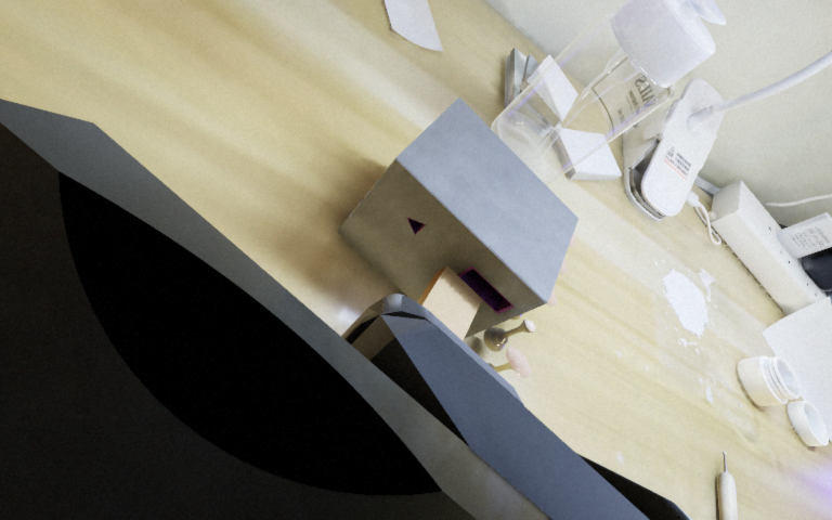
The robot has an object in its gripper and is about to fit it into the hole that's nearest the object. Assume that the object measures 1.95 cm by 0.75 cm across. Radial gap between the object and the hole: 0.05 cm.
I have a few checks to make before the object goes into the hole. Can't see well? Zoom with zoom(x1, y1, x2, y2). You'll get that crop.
zoom(390, 210, 560, 380)
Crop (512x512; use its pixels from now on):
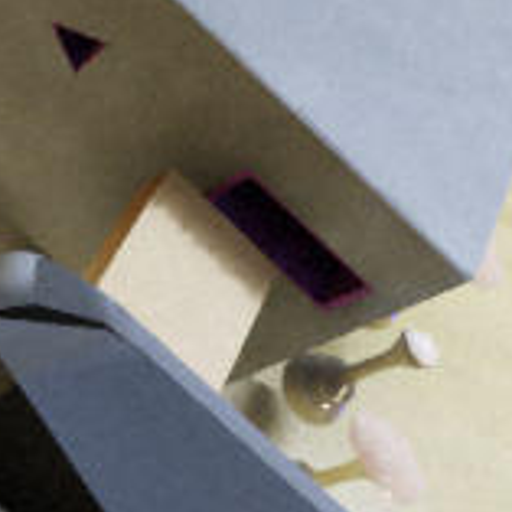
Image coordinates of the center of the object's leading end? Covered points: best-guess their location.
[208, 227]
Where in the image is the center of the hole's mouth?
[286, 242]
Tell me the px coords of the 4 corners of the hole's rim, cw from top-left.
[208, 201], [250, 175], [366, 285], [321, 306]
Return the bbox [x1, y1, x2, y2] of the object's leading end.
[136, 163, 281, 288]
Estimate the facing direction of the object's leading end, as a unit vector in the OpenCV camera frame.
[0.42, -0.59, 0.69]
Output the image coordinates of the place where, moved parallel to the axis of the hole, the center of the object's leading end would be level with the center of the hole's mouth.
[216, 213]
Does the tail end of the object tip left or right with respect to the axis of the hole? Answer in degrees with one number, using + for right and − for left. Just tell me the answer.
1
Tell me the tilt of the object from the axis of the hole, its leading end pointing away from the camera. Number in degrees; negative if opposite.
4
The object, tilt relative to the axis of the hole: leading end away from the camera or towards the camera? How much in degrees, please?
4° away
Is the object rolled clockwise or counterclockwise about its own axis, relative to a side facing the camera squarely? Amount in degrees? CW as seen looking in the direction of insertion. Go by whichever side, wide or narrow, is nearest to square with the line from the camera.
21° clockwise
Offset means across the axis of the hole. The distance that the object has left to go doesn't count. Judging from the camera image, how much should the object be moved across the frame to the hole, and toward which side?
9.5 mm toward the right
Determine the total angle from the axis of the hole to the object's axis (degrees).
4
